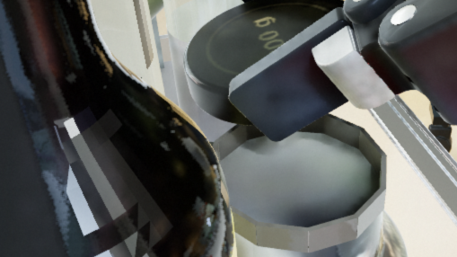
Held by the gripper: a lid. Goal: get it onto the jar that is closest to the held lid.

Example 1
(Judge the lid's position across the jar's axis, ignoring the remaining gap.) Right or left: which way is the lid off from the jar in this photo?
It's off to the left.
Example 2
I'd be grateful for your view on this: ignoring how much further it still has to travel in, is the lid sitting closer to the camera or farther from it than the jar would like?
farther
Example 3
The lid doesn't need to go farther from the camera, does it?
No, it doesn't.
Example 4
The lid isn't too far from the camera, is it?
Yes, it is.
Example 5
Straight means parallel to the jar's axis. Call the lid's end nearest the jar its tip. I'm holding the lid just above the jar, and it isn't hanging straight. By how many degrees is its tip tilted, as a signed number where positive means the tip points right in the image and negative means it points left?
7°
